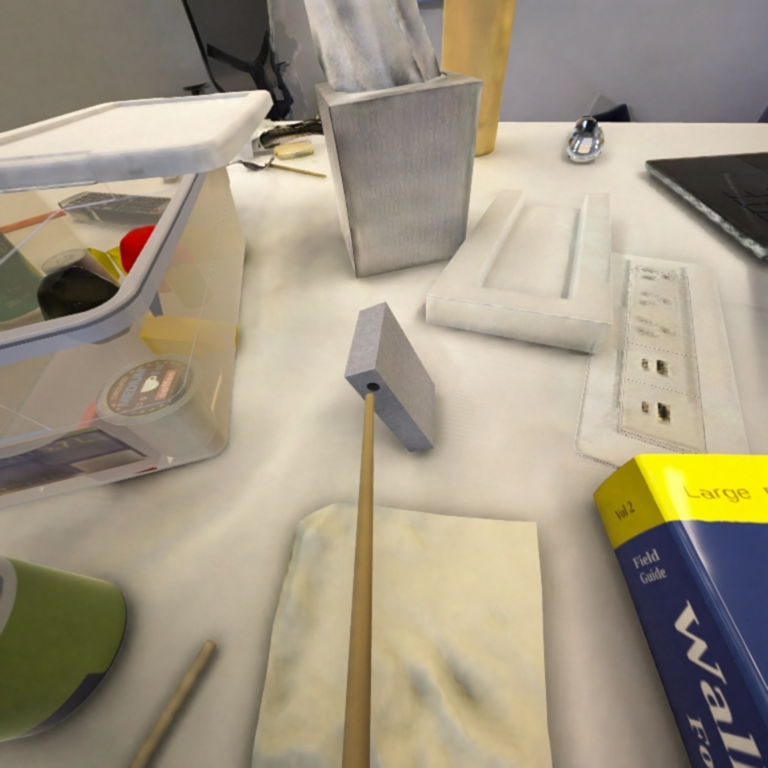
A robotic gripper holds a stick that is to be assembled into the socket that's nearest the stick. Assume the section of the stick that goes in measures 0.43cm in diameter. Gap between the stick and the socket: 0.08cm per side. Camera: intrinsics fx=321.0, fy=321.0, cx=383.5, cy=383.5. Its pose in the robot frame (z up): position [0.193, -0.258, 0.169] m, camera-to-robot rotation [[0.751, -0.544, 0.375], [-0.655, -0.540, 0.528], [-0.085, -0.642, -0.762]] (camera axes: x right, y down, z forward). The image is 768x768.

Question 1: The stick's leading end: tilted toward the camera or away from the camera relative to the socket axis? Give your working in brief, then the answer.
If it were straight, the stick would be seen about 53° from end-on
It's seen about 43° from end-on
Its rear end leans 53 - 43 = 10° toward the camera, so its leading end points away from the camera
Answer: away
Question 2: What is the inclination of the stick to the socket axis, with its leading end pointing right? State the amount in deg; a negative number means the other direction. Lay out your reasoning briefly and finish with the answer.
Leading end at (369, 396)
50 mm back along its center line: (365, 507)
If it were straight, that would be at (349, 517)
The difference has a component of 13.6 px right
At about 3.16 px/mm, that's 13.6 / 3.16 = 4.3 mm
Its rear end leans asin(4.3 / 50) = 5° that way, so its leading end points left
Answer: -5
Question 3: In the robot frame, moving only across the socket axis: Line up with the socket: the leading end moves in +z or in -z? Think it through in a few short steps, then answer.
Move right ≈ 0.9 mm, along [0.67, -0.71, -0.21]
Move away from the camera ≈ 3.2 mm, along [-0.14, 0.16, -0.98]
z: 0.9 × -0.21 + 3.2 × -0.98 = -3.3 mm
Answer: -z
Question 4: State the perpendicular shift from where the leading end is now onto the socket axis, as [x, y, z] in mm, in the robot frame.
[0.1, -0.1, -3.3]
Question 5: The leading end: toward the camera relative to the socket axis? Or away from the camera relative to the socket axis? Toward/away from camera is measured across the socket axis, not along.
toward
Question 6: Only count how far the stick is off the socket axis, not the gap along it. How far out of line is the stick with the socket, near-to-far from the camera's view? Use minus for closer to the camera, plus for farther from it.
-3.2 mm
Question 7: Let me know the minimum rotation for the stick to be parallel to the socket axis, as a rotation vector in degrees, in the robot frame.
[6, -6, -7]
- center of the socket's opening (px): (373, 386)
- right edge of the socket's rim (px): (379, 388)
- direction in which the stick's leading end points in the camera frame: [-0.01, -0.66, 0.75]
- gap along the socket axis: 7.7 mm
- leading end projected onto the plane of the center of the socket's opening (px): (372, 382)
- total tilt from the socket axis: 11 degrees
